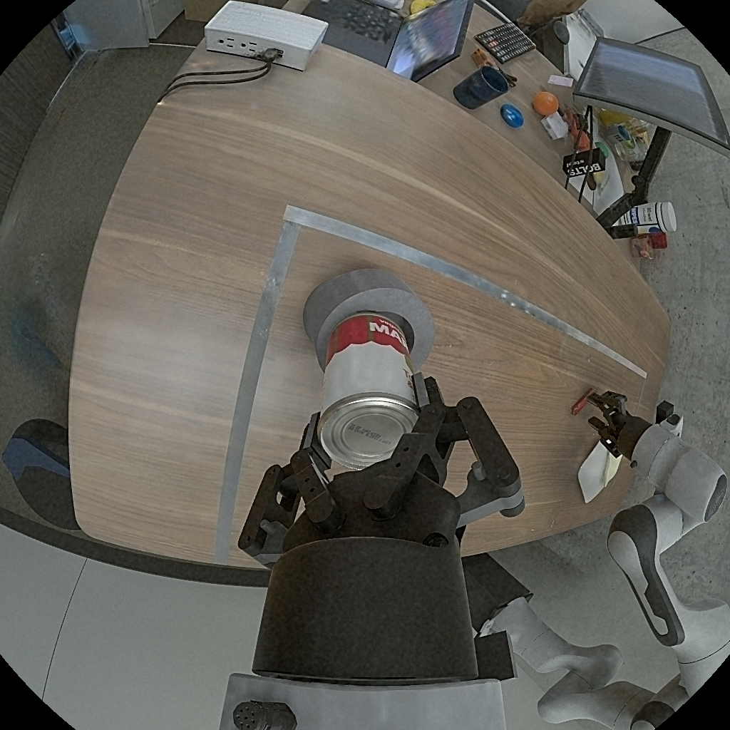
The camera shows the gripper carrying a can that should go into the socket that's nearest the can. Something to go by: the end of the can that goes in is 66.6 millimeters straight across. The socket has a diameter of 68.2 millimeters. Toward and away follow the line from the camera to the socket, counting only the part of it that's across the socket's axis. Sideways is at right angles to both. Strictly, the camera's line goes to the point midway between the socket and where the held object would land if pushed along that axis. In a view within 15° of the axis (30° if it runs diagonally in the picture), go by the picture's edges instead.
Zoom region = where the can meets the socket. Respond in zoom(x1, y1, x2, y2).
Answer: zoom(240, 220, 500, 480)
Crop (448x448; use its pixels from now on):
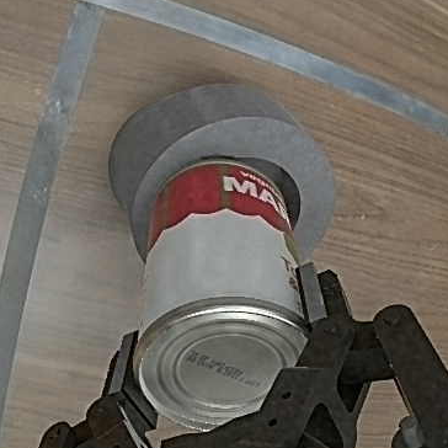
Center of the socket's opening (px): (238, 216)
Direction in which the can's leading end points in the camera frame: [-0.03, -0.58, 0.81]
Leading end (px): (218, 219)
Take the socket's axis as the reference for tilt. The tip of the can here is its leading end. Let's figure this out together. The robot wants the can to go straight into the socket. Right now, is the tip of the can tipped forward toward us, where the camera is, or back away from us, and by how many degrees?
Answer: Back away from us, 5.7 degrees.
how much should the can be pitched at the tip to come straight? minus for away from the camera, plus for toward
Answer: +5.7°
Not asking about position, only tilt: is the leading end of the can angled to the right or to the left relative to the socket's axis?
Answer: Right
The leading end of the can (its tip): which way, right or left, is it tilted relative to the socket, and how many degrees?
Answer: Right, 10.5°
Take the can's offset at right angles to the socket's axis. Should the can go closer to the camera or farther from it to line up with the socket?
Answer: Farther
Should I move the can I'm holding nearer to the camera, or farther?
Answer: I should move it farther.
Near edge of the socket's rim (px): (214, 163)
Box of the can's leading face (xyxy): [151, 158, 286, 272]
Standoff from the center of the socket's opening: 7.8 mm
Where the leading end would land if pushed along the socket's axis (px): (214, 210)
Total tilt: 11.9°
